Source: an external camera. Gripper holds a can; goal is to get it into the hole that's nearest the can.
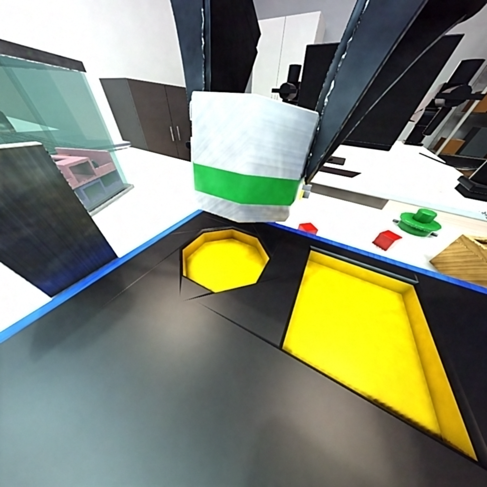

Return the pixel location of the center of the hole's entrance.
[225, 251]
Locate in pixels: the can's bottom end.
[243, 202]
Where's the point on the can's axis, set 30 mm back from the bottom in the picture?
[256, 114]
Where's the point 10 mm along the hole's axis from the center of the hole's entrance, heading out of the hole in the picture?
[225, 237]
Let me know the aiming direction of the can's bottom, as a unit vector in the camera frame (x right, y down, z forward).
[-0.14, 0.84, 0.52]
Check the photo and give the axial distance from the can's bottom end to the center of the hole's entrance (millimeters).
27 mm
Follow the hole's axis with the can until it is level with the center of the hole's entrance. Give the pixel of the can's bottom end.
[241, 247]
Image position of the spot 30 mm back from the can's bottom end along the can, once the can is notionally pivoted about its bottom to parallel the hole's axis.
[248, 111]
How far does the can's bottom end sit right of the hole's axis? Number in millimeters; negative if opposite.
8
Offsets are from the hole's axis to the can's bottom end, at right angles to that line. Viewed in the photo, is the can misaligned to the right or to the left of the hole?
Right
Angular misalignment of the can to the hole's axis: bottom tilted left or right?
Left
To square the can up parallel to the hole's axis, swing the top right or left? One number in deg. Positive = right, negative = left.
-5.5
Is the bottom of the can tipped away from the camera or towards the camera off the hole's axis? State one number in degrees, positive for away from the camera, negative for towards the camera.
-9.2
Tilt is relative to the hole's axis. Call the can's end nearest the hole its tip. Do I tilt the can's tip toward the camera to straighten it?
No.
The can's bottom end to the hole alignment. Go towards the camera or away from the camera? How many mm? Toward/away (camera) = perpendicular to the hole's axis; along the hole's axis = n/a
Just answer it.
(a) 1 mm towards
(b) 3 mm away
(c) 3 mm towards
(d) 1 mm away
c
